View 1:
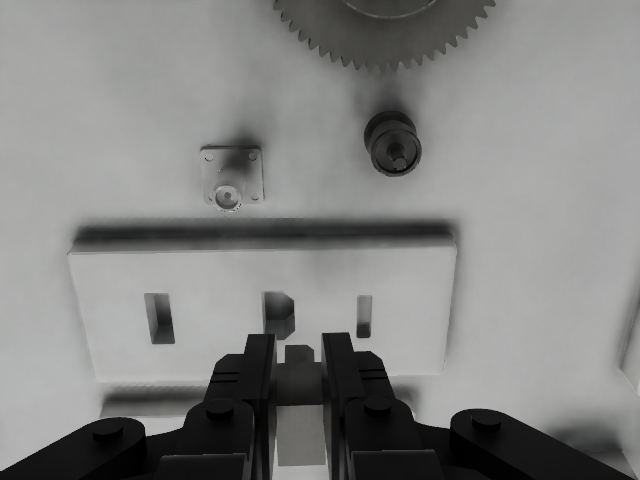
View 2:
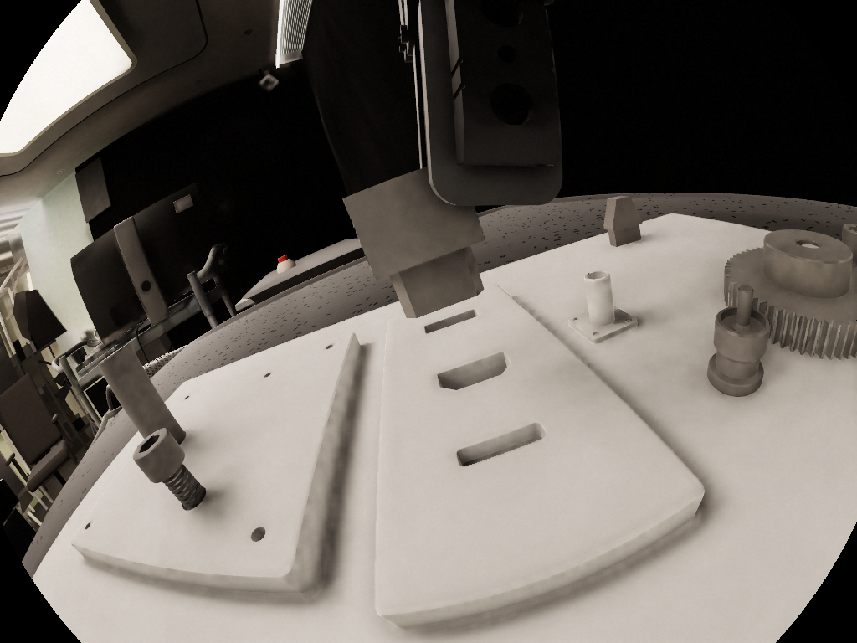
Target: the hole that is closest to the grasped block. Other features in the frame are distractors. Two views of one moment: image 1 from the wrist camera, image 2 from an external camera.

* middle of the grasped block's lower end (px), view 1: [300, 367]
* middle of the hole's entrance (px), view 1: [278, 316]
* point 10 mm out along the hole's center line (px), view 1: [277, 335]
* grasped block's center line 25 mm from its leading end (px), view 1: [300, 434]
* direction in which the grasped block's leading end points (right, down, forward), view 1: [-0.03, -0.49, 0.87]
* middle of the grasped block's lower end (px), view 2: [444, 300]
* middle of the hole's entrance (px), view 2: [474, 371]
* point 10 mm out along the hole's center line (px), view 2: [463, 337]
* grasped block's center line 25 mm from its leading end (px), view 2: [400, 183]
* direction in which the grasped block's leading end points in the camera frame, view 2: [0.34, 0.87, 0.36]
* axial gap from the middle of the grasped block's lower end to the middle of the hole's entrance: 23 mm
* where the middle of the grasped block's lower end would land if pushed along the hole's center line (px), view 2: [472, 388]
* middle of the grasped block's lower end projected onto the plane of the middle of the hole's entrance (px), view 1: [300, 321]
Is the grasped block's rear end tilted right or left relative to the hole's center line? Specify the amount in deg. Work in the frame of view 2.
left, 1 deg
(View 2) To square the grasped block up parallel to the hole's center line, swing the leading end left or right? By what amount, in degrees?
left, 1 deg
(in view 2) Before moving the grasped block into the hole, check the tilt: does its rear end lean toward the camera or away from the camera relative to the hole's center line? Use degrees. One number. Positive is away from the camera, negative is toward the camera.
0
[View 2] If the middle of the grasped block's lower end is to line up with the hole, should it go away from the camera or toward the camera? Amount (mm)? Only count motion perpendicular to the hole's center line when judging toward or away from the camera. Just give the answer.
away, 7 mm
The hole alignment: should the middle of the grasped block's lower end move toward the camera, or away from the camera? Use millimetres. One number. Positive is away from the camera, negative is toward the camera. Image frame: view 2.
7
